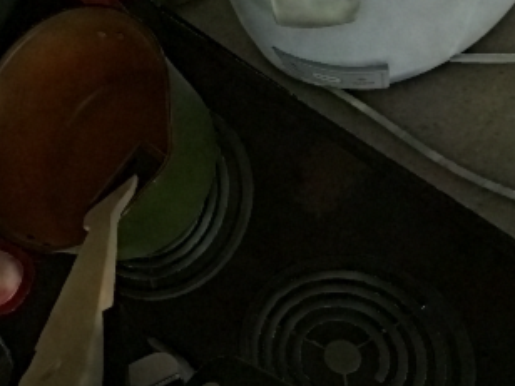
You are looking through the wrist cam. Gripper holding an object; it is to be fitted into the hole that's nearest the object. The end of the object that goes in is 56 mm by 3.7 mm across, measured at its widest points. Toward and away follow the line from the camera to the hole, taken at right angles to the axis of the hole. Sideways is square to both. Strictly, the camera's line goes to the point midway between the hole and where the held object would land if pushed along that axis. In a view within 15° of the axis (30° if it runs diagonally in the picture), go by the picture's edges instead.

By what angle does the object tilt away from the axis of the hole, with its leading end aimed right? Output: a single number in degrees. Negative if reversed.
-1
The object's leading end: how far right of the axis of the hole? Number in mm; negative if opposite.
-0.3
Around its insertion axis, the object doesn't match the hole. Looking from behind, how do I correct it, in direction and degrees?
Counter-clockwise by 13°
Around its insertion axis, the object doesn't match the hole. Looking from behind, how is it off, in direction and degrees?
Clockwise by 13°
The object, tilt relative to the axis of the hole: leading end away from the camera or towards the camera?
Away
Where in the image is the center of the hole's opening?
[117, 182]
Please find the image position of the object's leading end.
[112, 193]
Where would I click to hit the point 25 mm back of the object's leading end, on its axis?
[111, 198]
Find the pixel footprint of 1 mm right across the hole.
1.1
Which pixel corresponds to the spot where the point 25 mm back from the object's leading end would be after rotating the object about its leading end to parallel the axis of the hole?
[108, 202]
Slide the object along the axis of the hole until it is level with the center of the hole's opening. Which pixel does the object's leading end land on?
[115, 186]
